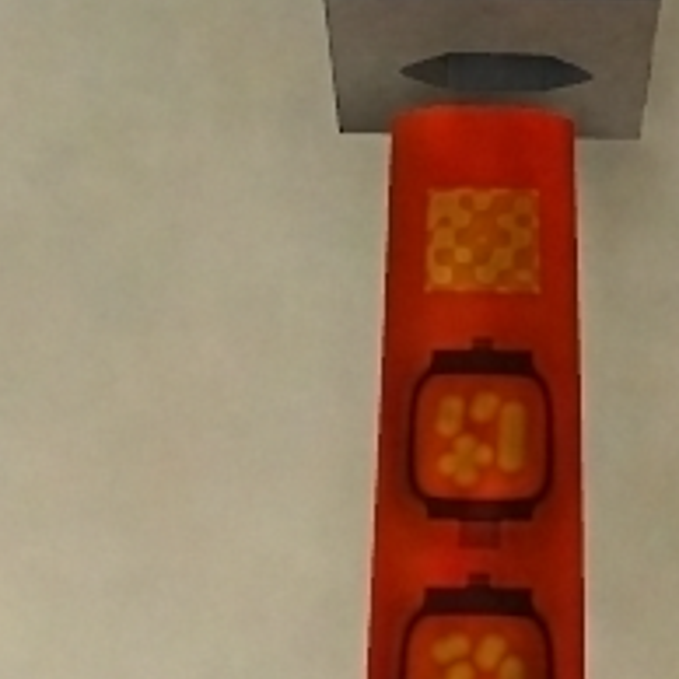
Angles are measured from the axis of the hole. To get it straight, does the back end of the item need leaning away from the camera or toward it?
Toward the camera
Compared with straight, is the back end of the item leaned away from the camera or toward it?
Away from the camera
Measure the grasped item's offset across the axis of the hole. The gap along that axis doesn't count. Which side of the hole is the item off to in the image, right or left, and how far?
Left, 1.6 mm
